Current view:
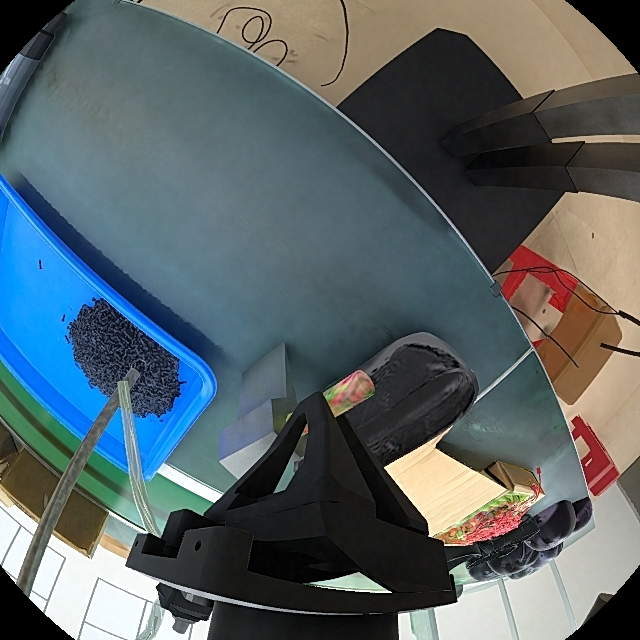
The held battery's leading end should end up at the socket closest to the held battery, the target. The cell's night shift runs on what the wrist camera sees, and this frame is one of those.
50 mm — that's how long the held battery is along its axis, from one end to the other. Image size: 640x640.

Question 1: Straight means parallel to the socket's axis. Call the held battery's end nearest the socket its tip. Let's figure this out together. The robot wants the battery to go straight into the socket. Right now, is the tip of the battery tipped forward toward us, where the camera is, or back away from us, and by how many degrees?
Back away from us, 4 degrees.
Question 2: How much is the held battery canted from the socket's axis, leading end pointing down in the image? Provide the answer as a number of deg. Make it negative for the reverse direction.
0
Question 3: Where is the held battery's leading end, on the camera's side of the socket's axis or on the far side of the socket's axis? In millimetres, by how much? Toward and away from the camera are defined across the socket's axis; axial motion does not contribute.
camera's side, 4 mm
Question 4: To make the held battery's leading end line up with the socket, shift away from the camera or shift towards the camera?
away
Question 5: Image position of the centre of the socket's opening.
(295, 425)
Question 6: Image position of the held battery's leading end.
(294, 426)
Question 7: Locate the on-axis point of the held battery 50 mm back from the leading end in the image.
(367, 381)
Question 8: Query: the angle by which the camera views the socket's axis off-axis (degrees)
57°
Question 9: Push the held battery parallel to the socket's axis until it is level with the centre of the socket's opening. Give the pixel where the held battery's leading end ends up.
(292, 427)
